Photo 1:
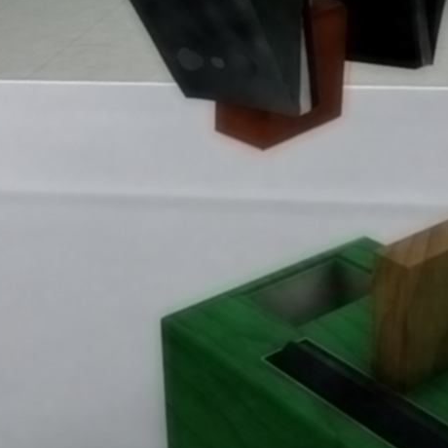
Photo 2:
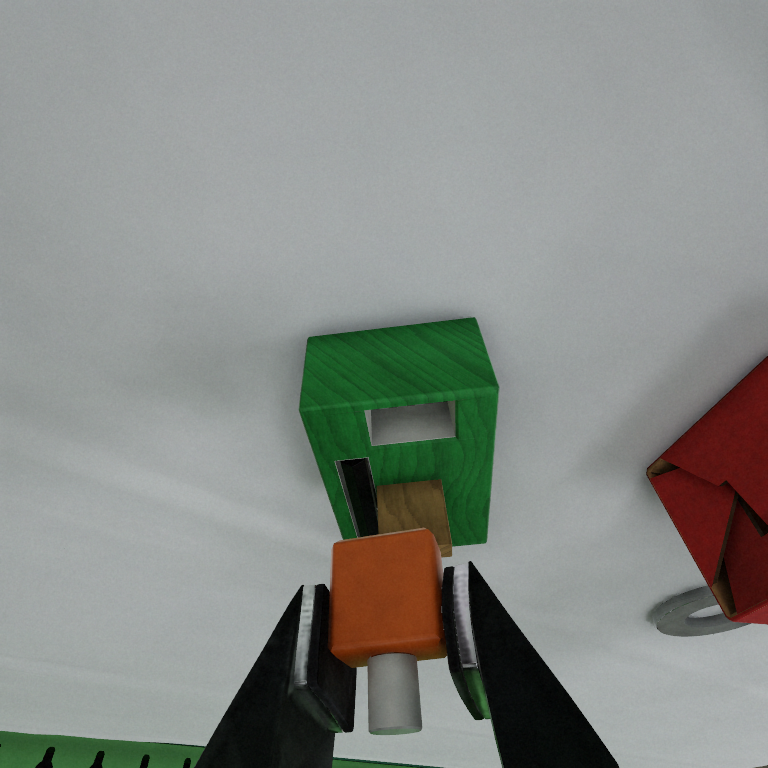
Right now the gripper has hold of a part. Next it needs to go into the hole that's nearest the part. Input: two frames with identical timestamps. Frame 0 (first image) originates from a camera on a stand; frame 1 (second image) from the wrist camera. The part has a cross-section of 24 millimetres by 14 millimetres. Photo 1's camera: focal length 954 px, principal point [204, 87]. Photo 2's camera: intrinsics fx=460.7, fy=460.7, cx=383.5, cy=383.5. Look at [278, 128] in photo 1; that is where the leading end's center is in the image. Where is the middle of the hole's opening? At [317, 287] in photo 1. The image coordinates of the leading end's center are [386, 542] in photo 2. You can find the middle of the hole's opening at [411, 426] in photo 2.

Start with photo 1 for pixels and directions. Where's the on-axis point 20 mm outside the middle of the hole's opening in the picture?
[317, 197]
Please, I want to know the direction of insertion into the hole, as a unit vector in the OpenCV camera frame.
[0.04, 0.96, 0.29]
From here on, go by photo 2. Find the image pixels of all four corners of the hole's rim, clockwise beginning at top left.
[363, 411], [456, 401], [456, 439], [370, 448]
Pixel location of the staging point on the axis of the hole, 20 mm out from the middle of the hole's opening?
[418, 482]
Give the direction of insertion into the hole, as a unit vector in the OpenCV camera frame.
[-0.05, -0.68, 0.74]
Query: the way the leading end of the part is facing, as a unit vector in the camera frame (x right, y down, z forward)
[-0.04, -0.74, 0.67]
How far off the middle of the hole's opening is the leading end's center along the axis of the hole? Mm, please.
36.5 mm
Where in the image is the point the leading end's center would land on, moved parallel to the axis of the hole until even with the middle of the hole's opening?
[380, 428]
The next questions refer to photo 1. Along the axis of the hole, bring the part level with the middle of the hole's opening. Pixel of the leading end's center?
[281, 301]
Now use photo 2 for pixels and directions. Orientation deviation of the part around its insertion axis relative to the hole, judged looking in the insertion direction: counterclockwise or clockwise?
counterclockwise
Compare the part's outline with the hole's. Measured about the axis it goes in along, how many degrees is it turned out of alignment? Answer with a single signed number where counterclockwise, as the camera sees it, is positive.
+8 degrees
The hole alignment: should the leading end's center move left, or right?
right
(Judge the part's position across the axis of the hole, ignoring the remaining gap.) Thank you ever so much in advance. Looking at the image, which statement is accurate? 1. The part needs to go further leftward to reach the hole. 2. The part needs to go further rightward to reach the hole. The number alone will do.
2
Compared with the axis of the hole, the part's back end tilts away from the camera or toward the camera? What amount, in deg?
away, 5 deg
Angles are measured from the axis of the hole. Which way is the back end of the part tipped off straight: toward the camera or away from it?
The back end is tipped away from the camera.
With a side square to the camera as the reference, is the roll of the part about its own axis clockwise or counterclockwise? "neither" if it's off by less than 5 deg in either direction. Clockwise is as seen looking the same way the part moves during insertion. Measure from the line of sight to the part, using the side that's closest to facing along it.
counterclockwise
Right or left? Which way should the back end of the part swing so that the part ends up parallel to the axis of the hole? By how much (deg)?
right, 1 deg
